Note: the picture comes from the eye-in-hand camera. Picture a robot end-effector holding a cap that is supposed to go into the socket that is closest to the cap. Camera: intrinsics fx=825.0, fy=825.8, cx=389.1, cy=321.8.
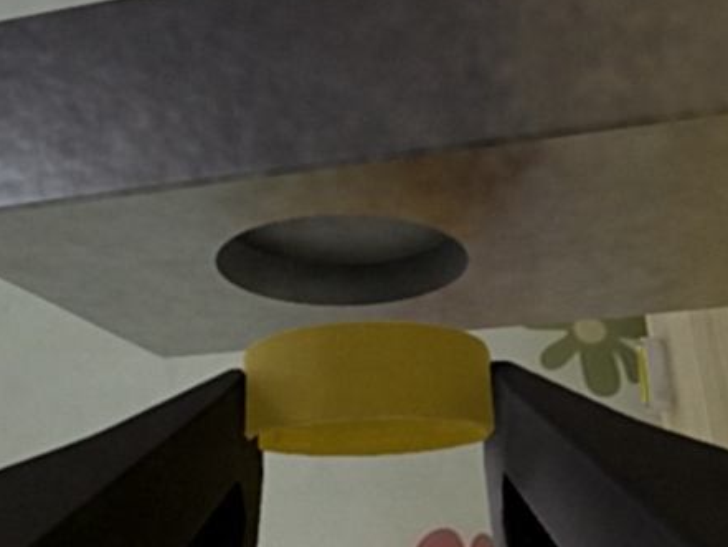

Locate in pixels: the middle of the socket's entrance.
(343, 267)
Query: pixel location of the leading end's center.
(366, 353)
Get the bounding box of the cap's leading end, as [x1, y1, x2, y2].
[240, 316, 489, 380]
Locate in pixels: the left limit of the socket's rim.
(216, 268)
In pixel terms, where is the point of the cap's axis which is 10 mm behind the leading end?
(368, 437)
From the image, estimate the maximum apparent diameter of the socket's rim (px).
253
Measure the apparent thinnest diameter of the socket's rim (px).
92
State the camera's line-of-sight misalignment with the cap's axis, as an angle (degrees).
75
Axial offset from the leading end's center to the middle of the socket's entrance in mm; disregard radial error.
10.3 mm
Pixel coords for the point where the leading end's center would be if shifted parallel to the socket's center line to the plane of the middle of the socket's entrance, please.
(364, 272)
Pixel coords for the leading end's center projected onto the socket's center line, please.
(344, 349)
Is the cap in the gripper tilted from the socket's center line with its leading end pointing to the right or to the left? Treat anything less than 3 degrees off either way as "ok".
ok
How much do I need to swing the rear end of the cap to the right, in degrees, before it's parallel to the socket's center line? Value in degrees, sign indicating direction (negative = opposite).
-1
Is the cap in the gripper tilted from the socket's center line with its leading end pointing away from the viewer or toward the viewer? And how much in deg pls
0 degrees
